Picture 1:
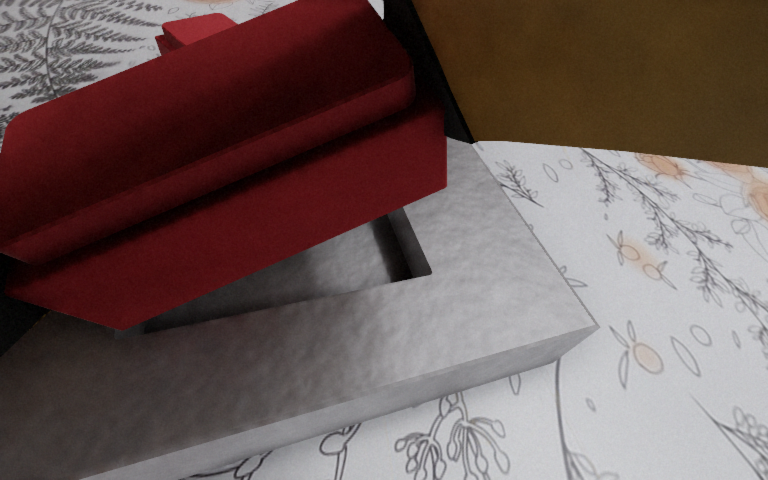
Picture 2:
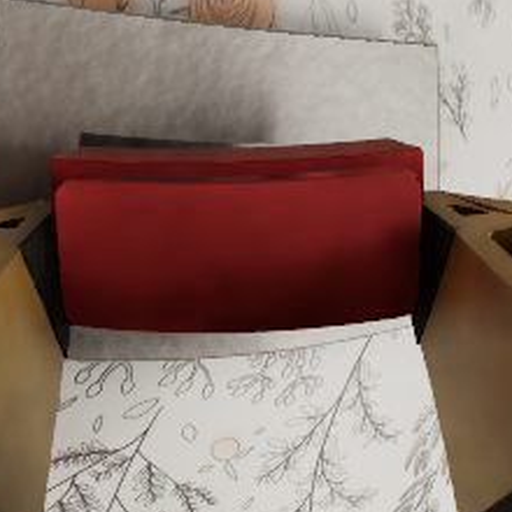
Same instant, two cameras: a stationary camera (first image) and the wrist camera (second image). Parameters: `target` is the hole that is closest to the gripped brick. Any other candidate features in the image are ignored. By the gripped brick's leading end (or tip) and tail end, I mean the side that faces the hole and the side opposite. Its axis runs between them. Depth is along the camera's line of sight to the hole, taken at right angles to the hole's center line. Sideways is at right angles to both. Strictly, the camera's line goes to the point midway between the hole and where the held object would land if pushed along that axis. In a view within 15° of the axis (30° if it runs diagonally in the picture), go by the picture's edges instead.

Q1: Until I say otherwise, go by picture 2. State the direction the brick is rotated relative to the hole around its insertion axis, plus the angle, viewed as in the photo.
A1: counterclockwise, 5°
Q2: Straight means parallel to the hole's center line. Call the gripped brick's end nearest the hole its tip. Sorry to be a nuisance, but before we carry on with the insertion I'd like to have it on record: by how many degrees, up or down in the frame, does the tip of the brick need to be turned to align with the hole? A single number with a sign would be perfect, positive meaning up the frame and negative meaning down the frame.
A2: -13°
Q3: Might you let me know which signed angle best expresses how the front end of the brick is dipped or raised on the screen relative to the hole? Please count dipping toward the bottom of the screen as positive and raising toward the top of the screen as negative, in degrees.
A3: -13°
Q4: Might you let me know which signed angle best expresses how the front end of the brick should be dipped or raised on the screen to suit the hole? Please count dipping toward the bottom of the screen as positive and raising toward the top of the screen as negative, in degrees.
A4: +13°
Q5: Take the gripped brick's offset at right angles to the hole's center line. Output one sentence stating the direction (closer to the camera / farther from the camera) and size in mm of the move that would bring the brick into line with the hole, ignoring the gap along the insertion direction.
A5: Move it 1 mm farther from the camera.
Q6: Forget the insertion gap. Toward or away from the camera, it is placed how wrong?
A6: Too much toward the camera
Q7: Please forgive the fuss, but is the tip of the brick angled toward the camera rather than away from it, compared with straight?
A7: No
